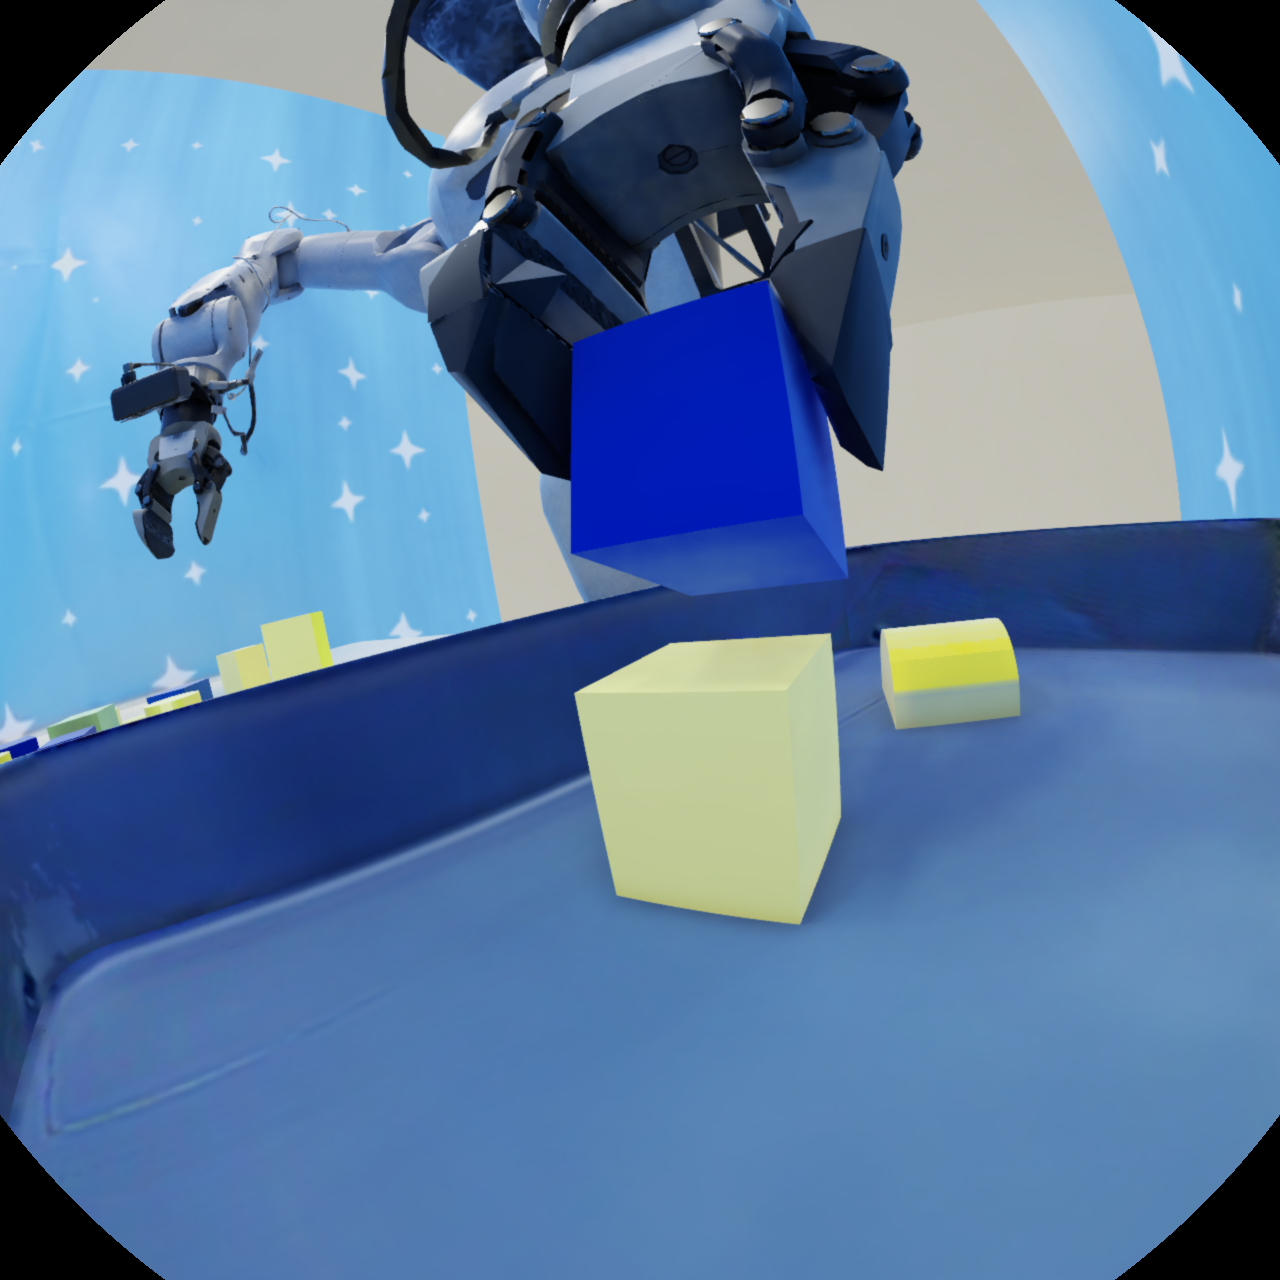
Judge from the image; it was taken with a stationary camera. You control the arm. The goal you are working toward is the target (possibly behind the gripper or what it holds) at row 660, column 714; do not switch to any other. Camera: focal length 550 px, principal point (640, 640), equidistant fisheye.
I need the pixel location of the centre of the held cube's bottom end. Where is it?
(731, 566)

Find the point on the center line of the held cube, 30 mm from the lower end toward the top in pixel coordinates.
(715, 374)

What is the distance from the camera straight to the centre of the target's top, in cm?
7.5 cm

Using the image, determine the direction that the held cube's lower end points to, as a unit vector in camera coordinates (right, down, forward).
[0.03, 0.99, -0.10]

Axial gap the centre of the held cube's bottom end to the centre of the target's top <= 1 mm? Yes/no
No

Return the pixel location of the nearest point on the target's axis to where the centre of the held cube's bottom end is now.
(700, 571)

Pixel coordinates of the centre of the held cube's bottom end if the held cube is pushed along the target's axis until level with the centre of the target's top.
(744, 655)

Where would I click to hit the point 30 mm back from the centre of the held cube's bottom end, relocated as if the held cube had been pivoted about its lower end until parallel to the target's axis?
(693, 353)

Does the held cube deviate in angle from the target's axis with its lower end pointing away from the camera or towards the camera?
Towards

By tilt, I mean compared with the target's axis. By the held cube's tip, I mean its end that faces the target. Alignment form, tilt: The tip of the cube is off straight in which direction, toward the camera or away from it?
The tip is off straight by 16° toward the camera.

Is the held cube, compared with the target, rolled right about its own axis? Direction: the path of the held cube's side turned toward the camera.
Yes

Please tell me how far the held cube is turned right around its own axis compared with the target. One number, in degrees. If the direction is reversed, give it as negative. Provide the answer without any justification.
2

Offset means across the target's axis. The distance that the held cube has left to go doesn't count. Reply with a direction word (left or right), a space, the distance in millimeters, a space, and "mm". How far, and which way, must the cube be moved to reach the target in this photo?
left 4.2 mm

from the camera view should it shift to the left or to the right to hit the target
to the left

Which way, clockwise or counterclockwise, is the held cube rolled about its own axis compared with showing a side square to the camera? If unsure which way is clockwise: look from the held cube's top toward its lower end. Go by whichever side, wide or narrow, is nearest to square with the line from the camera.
Clockwise

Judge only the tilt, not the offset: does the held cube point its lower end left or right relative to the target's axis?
Left

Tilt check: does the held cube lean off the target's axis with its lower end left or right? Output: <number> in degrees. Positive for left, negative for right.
5
